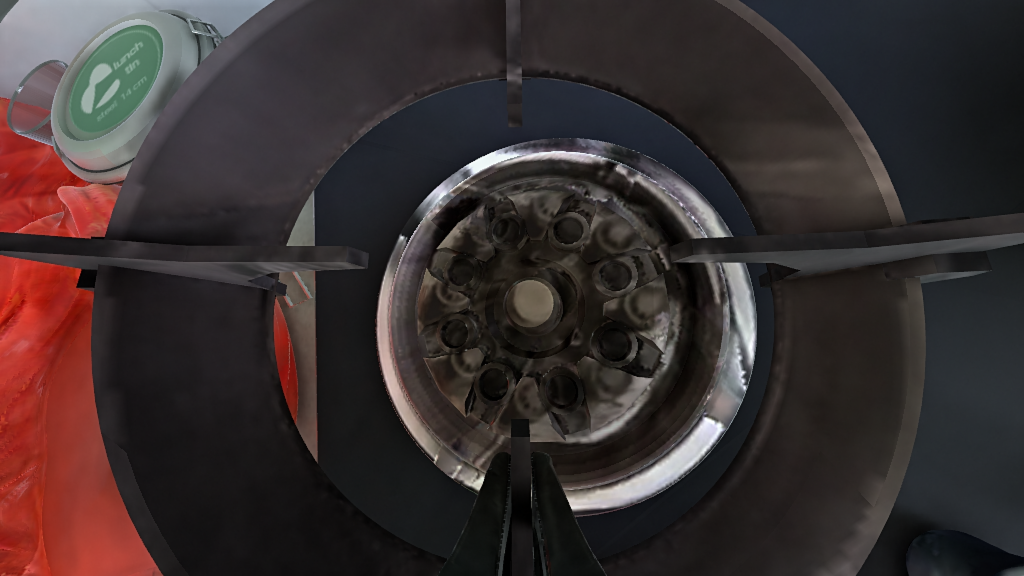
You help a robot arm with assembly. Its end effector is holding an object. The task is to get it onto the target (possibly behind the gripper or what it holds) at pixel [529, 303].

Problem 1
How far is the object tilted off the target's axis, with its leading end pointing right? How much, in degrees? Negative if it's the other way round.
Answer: -10

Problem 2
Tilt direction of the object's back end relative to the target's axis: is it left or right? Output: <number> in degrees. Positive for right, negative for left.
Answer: 10

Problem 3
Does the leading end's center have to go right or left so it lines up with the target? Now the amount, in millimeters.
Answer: 1 mm left

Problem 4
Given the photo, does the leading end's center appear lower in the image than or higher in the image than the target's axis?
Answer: Higher
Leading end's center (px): (518, 287)
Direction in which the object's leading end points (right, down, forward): [0.03, 0.21, 0.98]

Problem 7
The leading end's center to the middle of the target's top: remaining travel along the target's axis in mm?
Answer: Unclear when looking along the axis: probably 20 to 37 mm. A side view would help.
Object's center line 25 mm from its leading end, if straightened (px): (505, 273)
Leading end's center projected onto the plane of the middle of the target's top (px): (530, 299)
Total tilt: 10 deg
